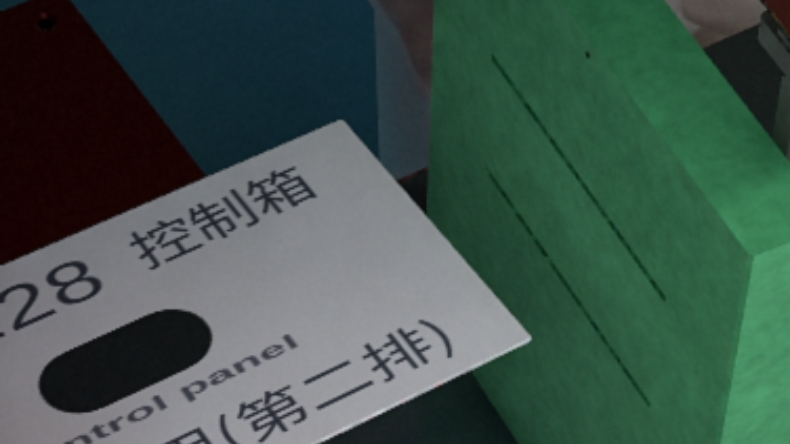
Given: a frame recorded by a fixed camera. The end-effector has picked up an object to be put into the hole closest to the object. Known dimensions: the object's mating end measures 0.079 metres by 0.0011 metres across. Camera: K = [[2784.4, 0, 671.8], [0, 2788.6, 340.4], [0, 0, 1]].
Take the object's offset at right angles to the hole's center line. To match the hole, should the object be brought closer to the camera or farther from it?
Farther

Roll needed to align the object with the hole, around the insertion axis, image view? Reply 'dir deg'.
cw 5

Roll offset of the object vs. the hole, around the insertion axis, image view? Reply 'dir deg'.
ccw 5

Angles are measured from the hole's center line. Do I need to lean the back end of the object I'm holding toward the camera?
No.

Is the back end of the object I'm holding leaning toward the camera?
Yes.

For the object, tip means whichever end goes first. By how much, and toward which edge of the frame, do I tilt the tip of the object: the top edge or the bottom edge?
4° toward the bottom edge

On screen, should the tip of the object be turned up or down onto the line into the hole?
down

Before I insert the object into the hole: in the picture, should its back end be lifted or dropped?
Lifted
